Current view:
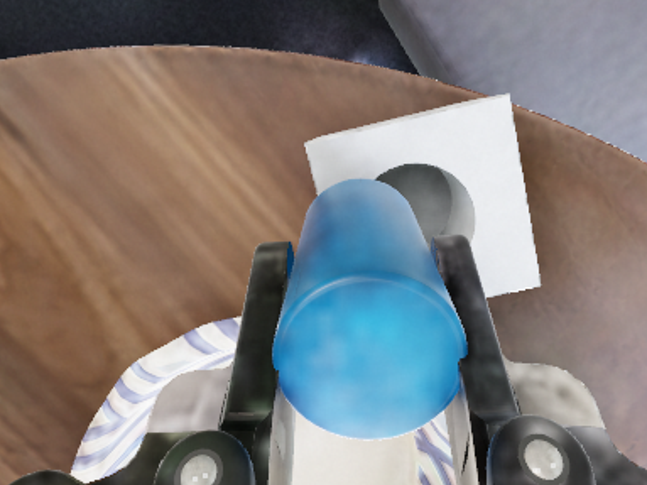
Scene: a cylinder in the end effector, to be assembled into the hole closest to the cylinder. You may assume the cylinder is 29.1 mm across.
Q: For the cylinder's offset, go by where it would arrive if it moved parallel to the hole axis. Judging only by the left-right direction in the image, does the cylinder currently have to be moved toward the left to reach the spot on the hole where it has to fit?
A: No

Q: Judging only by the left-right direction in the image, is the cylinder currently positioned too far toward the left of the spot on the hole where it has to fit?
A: Yes

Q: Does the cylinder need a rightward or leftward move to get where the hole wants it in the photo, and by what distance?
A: Rightward, 14.9 mm

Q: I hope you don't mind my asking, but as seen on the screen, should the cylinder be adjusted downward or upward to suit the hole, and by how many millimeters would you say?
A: Upward, 1.3 mm

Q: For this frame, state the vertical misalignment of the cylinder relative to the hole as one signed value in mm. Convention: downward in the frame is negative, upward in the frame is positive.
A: -1.3 mm

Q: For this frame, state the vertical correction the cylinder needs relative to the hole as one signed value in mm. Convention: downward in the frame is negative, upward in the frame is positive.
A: +1.3 mm

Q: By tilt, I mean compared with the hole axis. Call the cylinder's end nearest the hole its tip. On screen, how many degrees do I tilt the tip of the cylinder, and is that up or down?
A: 7°, down

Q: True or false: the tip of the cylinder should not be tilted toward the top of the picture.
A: True
